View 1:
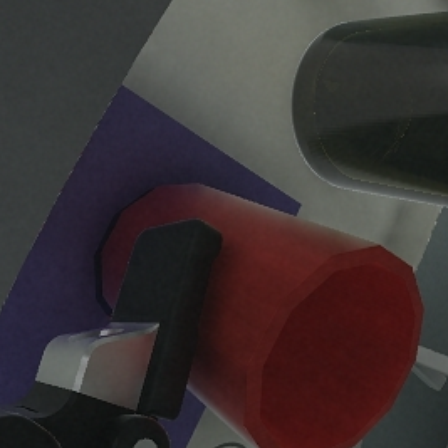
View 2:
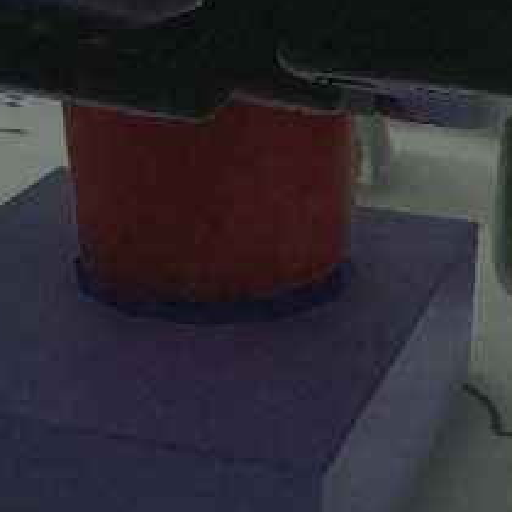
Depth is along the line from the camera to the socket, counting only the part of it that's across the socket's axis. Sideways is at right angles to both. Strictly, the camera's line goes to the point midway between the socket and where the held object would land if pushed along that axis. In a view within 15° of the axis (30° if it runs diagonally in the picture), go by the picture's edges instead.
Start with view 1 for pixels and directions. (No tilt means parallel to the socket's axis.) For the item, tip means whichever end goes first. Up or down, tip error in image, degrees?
Up 2.9°
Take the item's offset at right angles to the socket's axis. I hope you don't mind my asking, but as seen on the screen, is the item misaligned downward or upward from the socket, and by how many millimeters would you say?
Upward, 1.8 mm
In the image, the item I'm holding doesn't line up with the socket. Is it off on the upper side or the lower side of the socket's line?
upper
